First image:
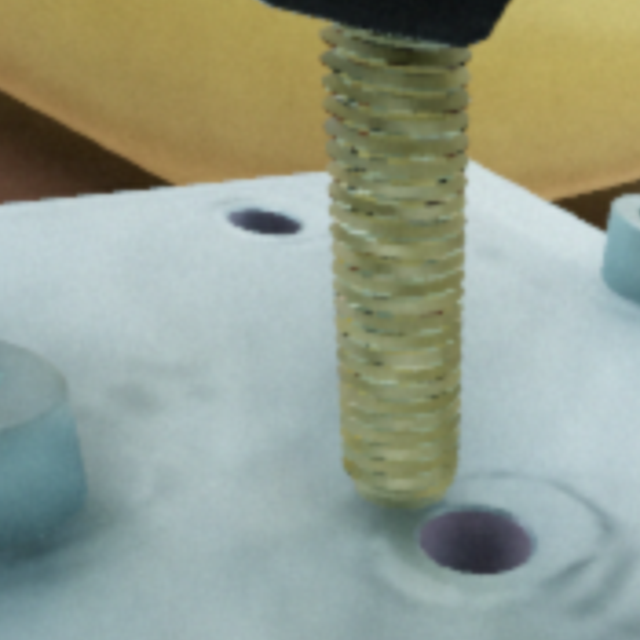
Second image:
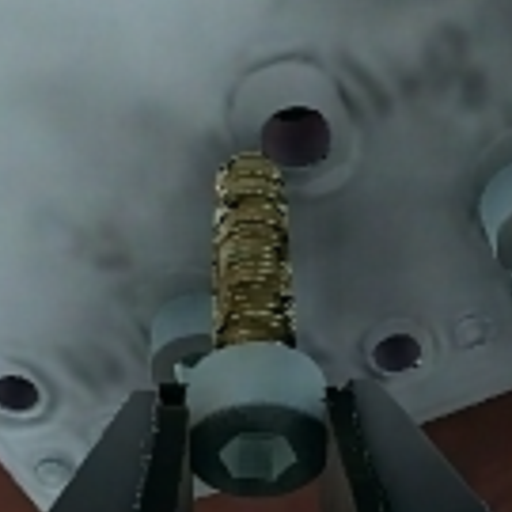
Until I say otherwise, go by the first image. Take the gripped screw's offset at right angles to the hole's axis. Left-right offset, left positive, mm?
5.3 mm
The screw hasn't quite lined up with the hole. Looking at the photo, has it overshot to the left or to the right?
It has overshot to the left.
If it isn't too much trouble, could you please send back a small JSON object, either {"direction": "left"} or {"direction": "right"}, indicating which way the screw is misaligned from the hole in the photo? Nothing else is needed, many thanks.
{"direction": "left"}
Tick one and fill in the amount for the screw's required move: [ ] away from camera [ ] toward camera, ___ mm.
Toward camera, 3.5 mm
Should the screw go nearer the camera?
Yes
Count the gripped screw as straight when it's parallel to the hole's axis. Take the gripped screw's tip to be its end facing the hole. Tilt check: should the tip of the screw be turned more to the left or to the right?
left
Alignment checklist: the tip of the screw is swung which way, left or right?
right
